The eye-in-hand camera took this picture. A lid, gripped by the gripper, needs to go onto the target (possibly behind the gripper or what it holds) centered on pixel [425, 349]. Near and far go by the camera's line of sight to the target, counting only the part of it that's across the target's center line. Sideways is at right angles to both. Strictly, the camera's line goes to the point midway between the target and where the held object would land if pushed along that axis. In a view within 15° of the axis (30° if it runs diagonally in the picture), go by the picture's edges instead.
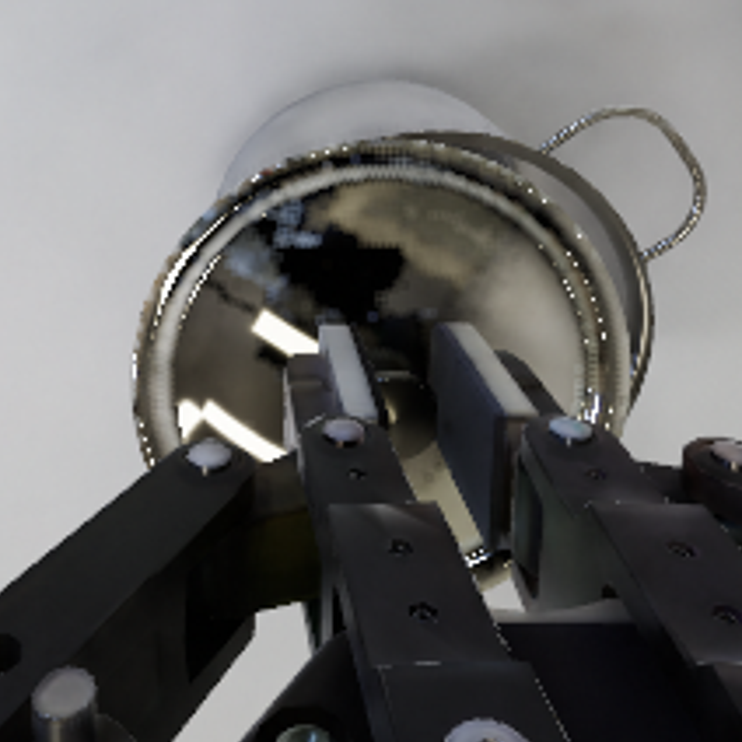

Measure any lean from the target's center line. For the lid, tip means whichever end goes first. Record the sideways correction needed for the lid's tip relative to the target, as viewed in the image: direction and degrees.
Right, 4°
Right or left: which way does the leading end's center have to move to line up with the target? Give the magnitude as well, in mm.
11.7 mm right
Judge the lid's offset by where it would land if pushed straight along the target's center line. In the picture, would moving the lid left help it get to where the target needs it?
No
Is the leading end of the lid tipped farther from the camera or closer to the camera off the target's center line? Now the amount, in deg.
8 degrees farther
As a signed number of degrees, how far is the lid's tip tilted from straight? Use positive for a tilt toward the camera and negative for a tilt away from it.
-8°
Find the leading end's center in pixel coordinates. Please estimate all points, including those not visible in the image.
(376, 382)
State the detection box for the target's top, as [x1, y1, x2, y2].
[200, 132, 654, 538]
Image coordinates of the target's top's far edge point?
(496, 525)
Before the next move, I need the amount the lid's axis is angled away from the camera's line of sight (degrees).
24
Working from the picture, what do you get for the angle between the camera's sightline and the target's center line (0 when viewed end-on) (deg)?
31
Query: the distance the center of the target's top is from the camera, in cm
19.5 cm
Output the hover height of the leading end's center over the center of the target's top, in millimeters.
9.7
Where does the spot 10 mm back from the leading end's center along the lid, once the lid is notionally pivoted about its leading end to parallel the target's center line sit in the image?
(385, 409)
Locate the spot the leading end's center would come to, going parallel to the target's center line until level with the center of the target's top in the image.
(367, 358)
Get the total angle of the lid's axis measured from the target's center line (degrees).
9
